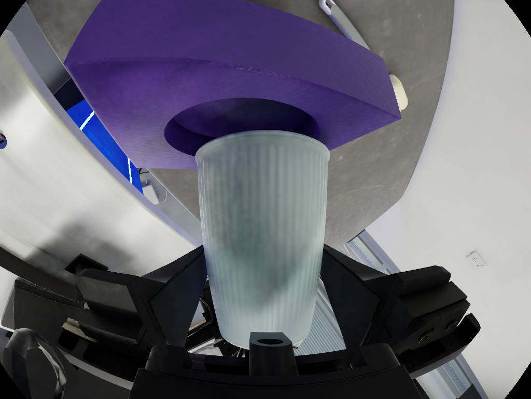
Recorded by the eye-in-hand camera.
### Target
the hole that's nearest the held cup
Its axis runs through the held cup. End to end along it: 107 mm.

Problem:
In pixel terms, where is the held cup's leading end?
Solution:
(261, 159)
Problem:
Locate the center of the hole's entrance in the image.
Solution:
(241, 139)
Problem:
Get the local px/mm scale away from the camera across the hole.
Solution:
0.6
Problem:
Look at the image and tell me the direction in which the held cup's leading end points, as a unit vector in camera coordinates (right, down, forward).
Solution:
[-0.02, -0.99, 0.15]
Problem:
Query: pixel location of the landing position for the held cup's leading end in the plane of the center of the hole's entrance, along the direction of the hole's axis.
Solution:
(261, 146)
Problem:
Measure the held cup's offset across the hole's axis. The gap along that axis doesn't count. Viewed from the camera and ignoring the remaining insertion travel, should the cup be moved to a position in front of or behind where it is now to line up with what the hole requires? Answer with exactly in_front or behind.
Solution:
in_front
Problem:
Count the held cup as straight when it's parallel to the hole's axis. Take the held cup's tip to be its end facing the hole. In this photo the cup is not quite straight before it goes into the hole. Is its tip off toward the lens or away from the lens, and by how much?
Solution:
Away from the lens, 3°
